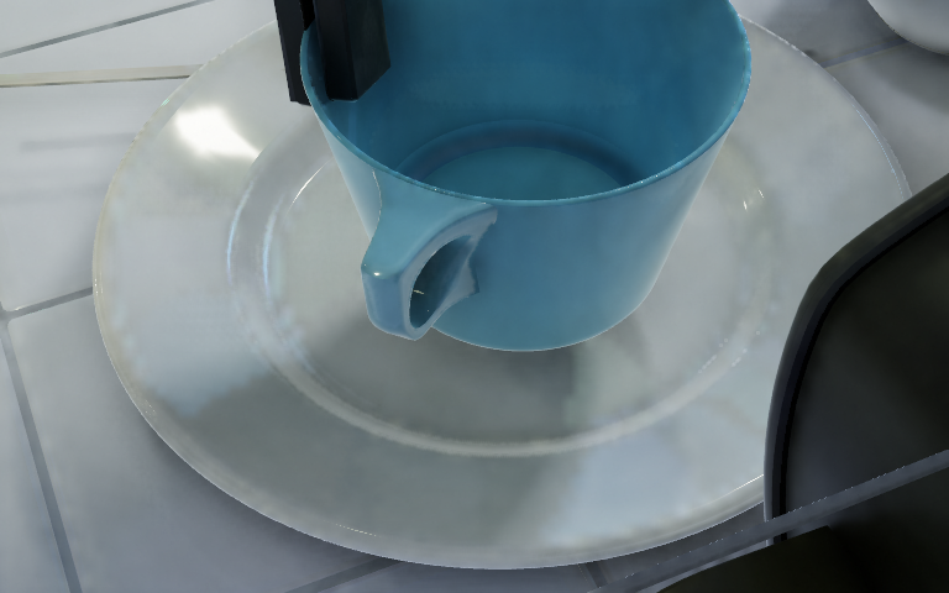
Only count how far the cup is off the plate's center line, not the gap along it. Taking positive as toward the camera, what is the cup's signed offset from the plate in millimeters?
+18.1 mm

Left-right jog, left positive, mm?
4.1 mm
